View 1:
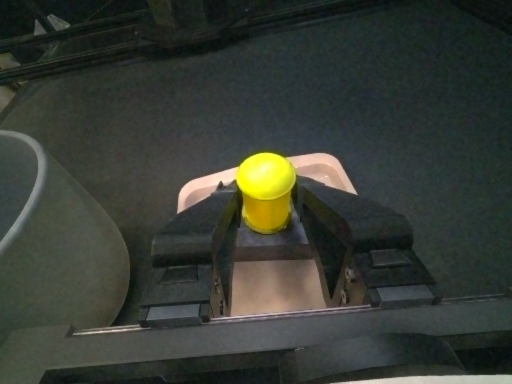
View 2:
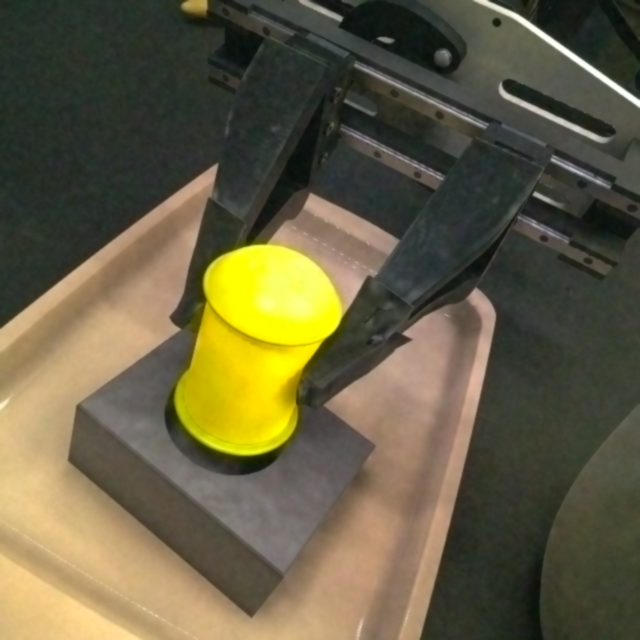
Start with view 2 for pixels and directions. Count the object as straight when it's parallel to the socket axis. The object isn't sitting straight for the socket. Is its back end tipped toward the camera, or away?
Away
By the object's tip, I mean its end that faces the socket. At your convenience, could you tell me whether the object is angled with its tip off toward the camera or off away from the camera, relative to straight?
Toward
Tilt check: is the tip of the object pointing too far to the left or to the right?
right
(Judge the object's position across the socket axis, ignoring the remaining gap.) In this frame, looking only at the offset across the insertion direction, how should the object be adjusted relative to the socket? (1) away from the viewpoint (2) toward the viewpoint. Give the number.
2
